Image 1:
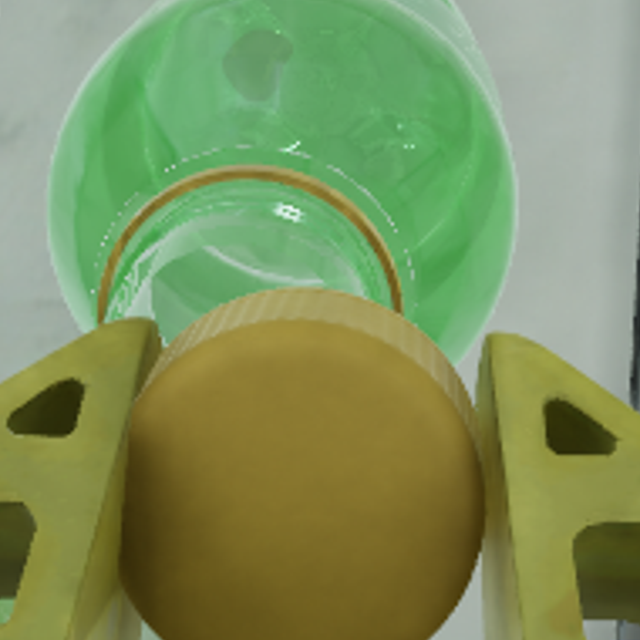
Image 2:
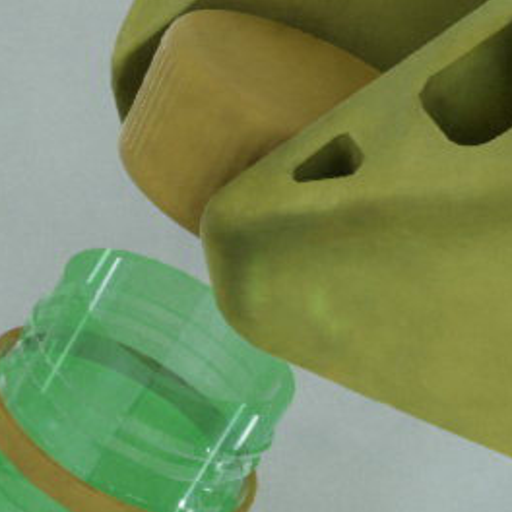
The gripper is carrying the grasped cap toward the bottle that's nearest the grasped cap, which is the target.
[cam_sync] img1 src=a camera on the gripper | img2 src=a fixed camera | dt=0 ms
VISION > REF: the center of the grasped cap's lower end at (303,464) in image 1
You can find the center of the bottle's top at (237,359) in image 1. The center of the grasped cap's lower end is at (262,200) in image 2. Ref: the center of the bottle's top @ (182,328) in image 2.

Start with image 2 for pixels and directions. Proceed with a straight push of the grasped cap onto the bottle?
No. Swing the grasped cap's rear end 5 deg to the right and 3 deg further from the camera, pivoting on its leading end. Shift the grasped cap 8.2 mm nearer to the camera. Then guide it straight on.
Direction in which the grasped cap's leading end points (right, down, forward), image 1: [0.00, -0.09, 1.00]
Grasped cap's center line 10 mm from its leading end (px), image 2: (306,110)
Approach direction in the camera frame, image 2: [-0.49, 0.75, 0.43]
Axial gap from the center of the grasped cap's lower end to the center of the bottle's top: 12.2 mm
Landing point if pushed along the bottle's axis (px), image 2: (200,299)
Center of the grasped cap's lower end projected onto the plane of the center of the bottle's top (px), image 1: (311,411)
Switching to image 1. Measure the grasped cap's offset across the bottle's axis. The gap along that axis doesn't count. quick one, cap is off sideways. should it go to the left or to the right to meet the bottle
to the left
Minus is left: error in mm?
7.5 mm
